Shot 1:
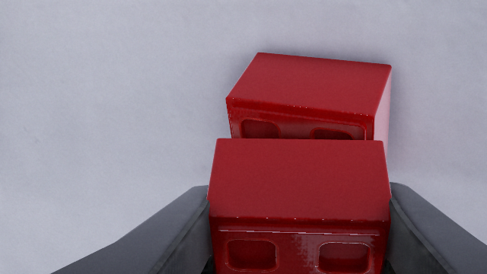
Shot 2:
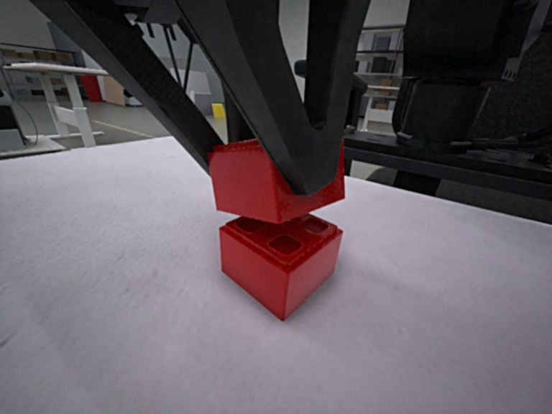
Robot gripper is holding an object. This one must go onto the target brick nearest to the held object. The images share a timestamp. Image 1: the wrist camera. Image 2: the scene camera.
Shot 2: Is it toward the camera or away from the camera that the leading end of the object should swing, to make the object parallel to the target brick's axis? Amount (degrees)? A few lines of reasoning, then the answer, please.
If it were straight, the object would be seen about 63° from end-on
It's seen about 77° from end-on
Its back end leans 77 - 63 = 14° away from the camera, so its leading end points toward the camera
Answer: 14° away
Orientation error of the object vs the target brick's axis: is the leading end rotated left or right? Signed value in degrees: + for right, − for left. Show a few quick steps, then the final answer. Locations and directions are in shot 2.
Leading end at (279, 204)
10 mm back along its center line: (276, 174)
If it were straight, that would be at (282, 176)
The difference has a component of 5.3 px left
At about 3.13 px/mm, that's 5.3 / 3.13 = 1.7 mm
Its back end leans asin(1.7 / 10) = 10° that way, so its leading end points right
Answer: 10
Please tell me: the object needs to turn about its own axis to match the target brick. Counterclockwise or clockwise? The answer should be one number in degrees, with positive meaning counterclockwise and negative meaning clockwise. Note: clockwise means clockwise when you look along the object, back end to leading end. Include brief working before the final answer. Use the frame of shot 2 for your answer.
Across its leading end, its midline runs from (241, 216) to (309, 195)
Matched to the target brick, that would run from (244, 216) to (306, 195)
So it's rolled about 4° clockwise
Answer: 4
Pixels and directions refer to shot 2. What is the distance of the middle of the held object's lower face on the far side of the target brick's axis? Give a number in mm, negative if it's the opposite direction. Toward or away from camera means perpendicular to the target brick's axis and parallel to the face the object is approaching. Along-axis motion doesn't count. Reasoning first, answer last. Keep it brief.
Shot 2: leading end at (279, 204), target brick at (282, 224)
Shot 1: leading end at (297, 194), target brick at (297, 170)
Let g be the gap along the axis, d the offset away from shot 2's camera, and s the offset to the right in shot 2
s ≈ -1.4 mm
In shot 2 it looks 6.6 mm out along the axis: 0.85 g + 0.52 d + 0.01 s = 6.6
In shot 1 it looks 2.1 mm across the axis (right is positive): 0.87 d - 0.5 s = 2.1
Solving: g = 6.8 mm, d = 1.6 mm
Answer: 1.6
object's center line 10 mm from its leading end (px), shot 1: (297, 234)
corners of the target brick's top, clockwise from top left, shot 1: (227, 107), (365, 125), (363, 230), (242, 206)
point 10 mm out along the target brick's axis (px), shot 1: (282, 202)
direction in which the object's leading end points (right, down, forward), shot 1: [0.08, -0.67, 0.74]
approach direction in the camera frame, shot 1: [0.36, -0.60, 0.72]
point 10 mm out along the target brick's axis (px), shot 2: (284, 198)
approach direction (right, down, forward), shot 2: [-0.06, 0.89, 0.46]
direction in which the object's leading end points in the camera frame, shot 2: [0.10, 0.97, 0.23]
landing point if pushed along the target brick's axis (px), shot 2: (278, 221)
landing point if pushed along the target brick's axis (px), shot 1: (307, 173)
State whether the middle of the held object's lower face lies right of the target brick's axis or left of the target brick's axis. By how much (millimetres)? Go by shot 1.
2.1 mm right
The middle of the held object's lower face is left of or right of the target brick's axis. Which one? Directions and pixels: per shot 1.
right
